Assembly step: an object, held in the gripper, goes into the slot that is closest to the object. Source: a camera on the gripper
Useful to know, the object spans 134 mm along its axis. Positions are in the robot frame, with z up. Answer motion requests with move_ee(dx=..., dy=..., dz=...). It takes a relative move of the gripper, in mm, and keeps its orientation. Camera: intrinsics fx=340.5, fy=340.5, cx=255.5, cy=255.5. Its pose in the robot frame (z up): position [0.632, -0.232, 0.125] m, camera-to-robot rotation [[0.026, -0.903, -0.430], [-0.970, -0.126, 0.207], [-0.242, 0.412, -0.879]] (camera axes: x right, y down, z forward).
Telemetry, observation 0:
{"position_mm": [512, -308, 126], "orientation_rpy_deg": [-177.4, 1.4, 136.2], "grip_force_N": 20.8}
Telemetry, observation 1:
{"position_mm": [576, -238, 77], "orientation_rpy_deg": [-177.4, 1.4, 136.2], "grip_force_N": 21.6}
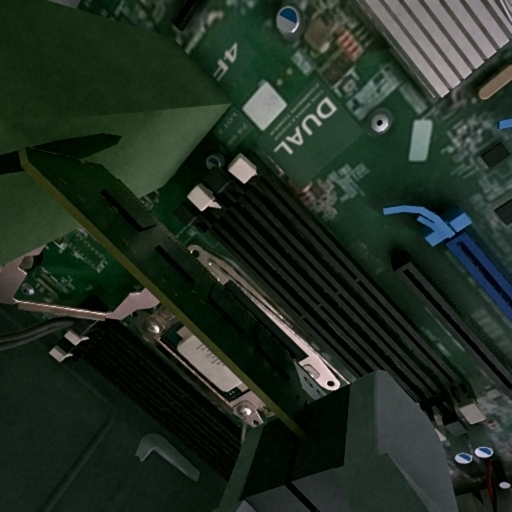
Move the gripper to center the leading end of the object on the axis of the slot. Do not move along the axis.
move_ee(dx=-1, dy=1, dz=-2)

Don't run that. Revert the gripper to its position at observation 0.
move_ee(dx=-64, dy=-70, dz=49)

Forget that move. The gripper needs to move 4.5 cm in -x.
move_ee(dx=-45, dy=0, dz=0)
